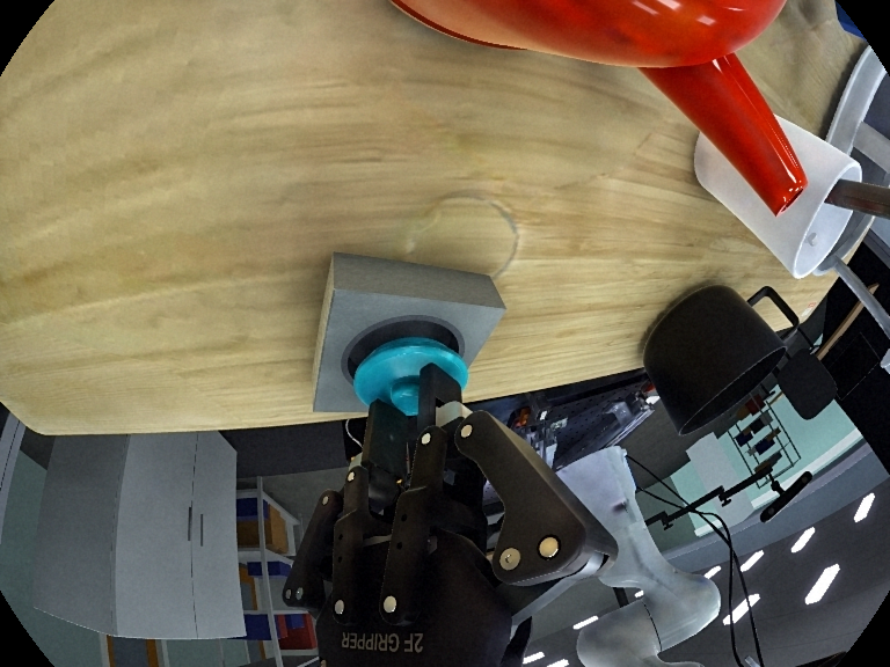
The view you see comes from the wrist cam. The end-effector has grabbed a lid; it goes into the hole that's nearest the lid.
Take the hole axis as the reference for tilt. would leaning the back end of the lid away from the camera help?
yes
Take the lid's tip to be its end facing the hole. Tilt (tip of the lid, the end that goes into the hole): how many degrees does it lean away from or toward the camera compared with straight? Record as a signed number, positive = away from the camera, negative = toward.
3°
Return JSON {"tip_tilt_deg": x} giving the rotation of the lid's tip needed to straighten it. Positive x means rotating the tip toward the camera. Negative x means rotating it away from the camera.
{"tip_tilt_deg": 3}
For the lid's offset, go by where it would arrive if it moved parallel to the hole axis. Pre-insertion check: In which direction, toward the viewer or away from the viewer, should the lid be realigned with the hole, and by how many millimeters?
Toward the viewer, 3 mm
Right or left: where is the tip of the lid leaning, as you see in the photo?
right
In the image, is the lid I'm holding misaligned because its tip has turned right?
Yes
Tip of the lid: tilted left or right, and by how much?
Right by 5°
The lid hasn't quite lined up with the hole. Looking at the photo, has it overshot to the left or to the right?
It has overshot to the right.
